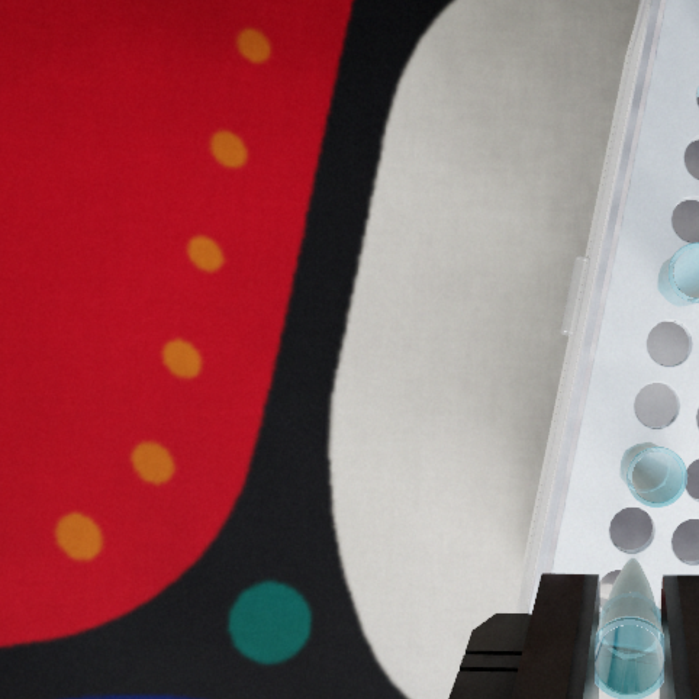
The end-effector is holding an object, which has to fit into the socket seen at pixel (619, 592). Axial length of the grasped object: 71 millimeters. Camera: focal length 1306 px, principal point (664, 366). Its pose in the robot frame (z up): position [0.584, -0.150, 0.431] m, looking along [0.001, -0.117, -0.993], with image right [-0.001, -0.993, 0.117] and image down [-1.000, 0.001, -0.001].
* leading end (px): (632, 562)
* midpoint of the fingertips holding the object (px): (629, 676)
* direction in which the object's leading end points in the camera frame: [-0.02, 0.00, 1.00]
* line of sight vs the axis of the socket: 11 degrees
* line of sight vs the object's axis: 9 degrees

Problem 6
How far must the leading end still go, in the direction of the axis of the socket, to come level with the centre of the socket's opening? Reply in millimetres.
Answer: Can't tell exactly from nearly end-on: roughly 0 to 6 mm. A look from the side would help.
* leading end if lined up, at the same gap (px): (619, 592)
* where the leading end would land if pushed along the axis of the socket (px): (632, 562)

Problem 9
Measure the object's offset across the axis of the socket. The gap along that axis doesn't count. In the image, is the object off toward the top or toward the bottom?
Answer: Top

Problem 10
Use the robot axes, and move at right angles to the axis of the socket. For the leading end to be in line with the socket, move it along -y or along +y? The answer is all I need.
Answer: +y

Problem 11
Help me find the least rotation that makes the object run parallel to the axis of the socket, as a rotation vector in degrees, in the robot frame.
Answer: [6, 0, 0]

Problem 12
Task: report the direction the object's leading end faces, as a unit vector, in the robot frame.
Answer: [0.00, -0.10, -1.00]

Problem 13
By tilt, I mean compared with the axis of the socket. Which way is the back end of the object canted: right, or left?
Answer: It's canted left.

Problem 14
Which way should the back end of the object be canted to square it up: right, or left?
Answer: It should be canted right.
